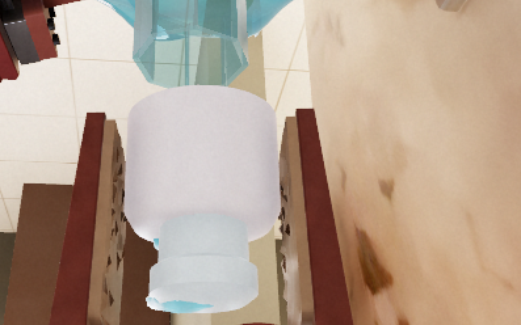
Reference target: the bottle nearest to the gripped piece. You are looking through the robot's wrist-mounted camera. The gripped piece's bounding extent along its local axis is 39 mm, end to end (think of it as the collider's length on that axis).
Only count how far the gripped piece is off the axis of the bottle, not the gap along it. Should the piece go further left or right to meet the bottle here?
left
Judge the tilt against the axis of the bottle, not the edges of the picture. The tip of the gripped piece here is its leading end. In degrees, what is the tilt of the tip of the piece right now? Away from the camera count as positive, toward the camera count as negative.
-4°
